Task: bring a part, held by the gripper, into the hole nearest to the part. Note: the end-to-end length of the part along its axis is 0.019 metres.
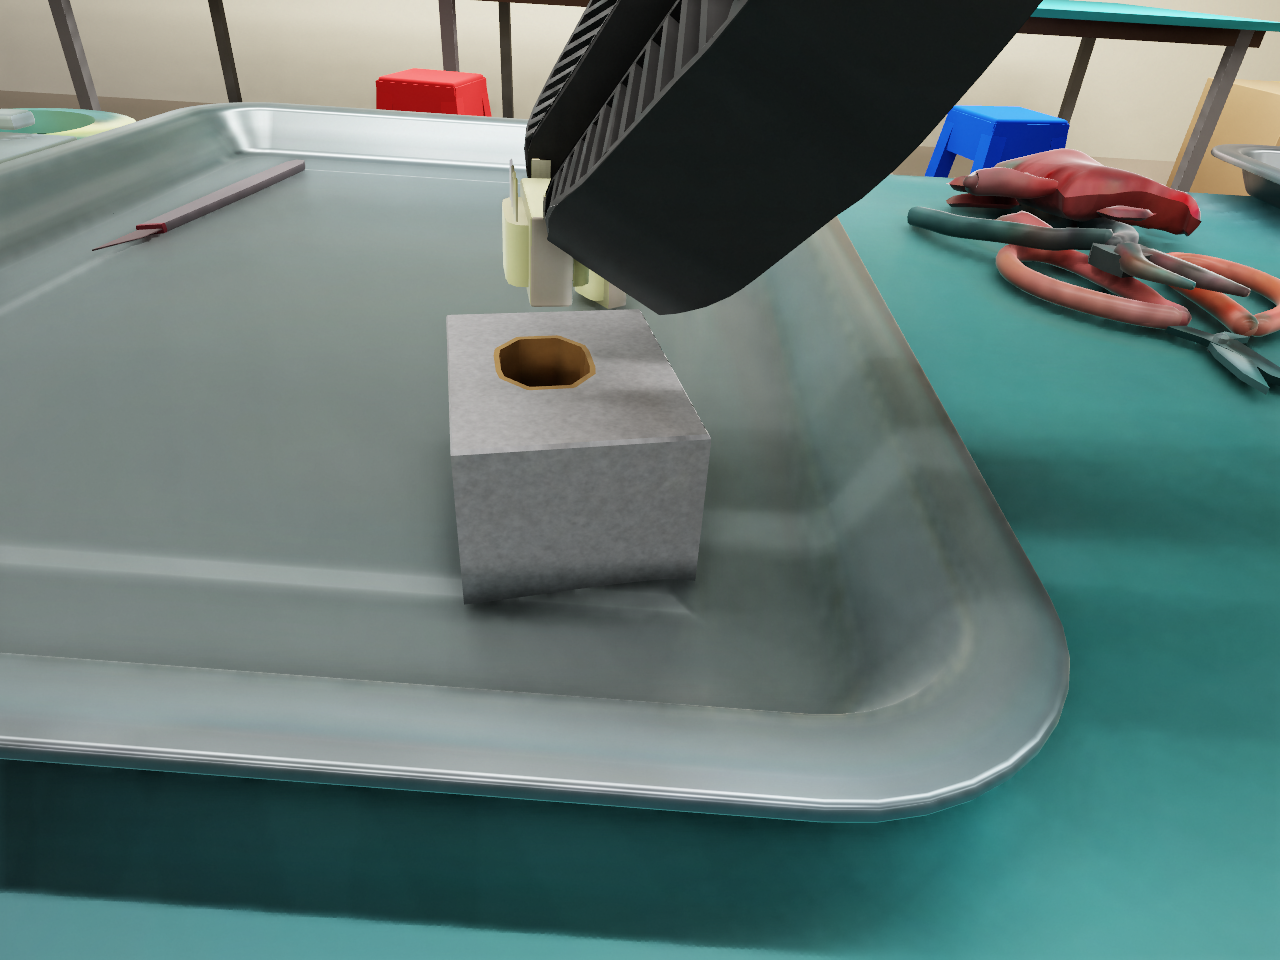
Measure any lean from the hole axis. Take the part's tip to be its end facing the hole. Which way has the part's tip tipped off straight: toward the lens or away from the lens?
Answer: Away from the lens, by 5°.
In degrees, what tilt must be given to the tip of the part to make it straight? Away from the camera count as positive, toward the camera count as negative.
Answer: -5°
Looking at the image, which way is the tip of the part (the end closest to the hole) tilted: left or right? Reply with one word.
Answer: left
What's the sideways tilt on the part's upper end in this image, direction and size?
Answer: Right, 2°
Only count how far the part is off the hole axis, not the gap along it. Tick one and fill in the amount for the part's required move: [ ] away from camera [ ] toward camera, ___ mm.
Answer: Away from camera, 1.5 mm
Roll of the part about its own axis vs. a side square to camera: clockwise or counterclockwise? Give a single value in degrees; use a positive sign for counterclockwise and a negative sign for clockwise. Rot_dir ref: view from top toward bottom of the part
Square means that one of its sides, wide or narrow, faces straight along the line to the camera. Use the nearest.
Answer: +7
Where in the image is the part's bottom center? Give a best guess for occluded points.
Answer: x=545, y=284
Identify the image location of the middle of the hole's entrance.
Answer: x=544, y=360
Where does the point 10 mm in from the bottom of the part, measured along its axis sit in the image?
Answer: x=546, y=225
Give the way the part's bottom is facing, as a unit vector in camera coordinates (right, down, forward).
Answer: [-0.09, 0.79, 0.61]
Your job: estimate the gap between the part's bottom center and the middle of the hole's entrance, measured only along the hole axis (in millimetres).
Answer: 14.6
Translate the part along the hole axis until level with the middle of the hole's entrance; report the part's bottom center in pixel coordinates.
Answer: x=546, y=364
